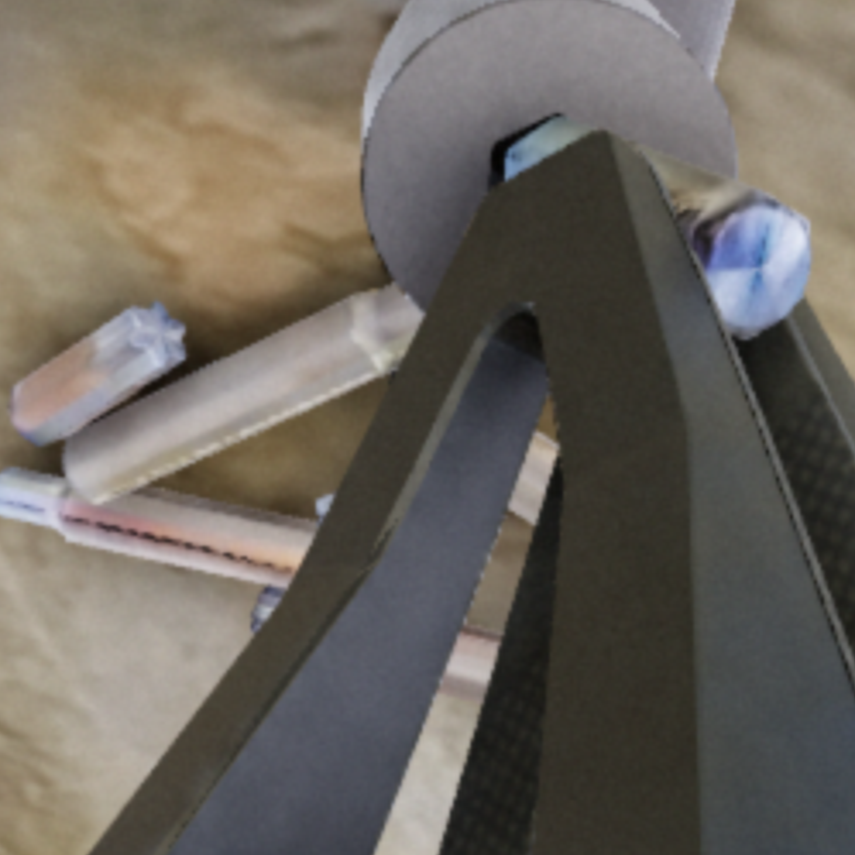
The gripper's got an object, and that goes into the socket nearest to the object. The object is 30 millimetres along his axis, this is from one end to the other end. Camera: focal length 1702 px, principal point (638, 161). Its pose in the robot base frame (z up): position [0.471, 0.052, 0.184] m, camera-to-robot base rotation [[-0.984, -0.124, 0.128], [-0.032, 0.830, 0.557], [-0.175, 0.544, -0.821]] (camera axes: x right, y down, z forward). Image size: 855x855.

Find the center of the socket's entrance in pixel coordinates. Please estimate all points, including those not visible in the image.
(552, 182)

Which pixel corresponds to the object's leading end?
(552, 177)

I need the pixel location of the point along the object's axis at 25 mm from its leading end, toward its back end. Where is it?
(719, 251)

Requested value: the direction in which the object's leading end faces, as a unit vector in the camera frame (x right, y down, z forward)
[-0.53, -0.21, 0.82]

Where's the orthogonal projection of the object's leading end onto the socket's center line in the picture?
(555, 188)

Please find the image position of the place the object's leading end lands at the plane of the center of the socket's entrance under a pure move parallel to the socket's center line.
(550, 171)

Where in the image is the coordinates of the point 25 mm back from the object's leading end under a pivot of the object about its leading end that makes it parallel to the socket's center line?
(586, 274)

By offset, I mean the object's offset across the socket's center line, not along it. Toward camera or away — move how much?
0.9 mm away from the camera.

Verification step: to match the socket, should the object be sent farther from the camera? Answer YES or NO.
YES

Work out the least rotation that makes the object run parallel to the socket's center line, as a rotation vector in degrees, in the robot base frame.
[-3, 22, 7]

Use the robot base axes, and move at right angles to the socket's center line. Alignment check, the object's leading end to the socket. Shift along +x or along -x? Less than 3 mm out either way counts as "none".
none

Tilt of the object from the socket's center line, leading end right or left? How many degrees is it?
left, 22.9°

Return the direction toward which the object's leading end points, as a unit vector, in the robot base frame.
[0.65, 0.30, -0.70]

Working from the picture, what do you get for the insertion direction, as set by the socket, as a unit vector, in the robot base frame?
[0.30, 0.32, -0.90]

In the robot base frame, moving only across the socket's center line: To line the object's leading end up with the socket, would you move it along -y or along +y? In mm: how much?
+y, 0.9 mm

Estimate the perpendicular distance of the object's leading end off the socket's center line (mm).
0.9 mm
